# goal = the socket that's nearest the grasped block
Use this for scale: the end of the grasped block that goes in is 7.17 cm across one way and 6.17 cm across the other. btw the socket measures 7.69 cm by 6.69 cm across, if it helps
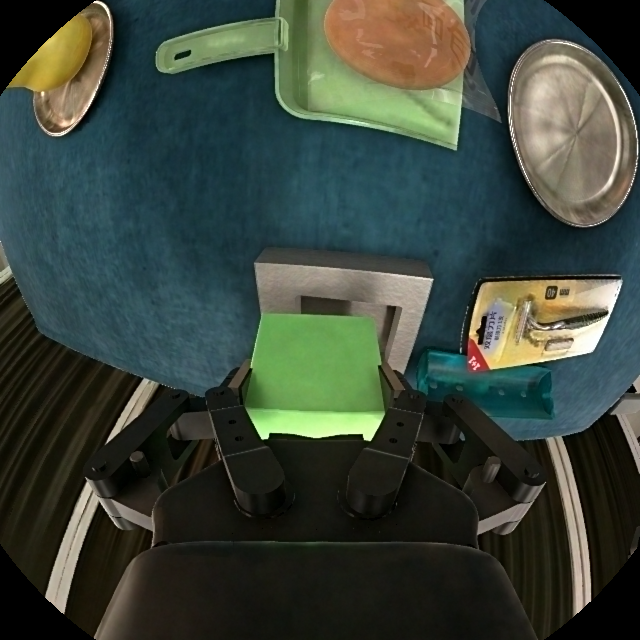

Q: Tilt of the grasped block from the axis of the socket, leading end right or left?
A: left
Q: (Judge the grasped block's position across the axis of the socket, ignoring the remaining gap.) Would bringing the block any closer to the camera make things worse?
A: Yes
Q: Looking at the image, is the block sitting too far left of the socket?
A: Yes
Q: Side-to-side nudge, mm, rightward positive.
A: 19.3 mm
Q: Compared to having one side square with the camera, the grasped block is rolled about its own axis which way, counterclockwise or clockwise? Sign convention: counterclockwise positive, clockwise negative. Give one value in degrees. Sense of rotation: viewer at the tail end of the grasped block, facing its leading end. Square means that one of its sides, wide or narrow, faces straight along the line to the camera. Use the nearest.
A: 2.0
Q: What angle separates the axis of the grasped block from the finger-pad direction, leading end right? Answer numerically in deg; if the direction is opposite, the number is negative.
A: 2.4
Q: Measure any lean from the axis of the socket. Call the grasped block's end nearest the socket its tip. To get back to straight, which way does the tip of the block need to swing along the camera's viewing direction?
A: Away from the camera
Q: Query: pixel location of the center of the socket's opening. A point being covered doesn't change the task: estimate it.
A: [344, 336]
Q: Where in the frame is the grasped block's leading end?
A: [316, 345]
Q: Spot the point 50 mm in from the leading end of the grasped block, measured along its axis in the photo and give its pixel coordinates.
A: [312, 409]
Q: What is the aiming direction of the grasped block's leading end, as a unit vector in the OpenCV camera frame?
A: [0.04, -0.70, 0.71]
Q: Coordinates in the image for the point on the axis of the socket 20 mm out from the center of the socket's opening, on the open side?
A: [342, 354]
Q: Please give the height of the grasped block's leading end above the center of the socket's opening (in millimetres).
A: 19.9 mm
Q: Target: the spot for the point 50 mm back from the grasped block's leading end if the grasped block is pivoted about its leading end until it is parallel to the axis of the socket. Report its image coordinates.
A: [303, 404]
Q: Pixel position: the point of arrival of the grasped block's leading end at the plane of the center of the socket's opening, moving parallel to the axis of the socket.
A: [320, 326]
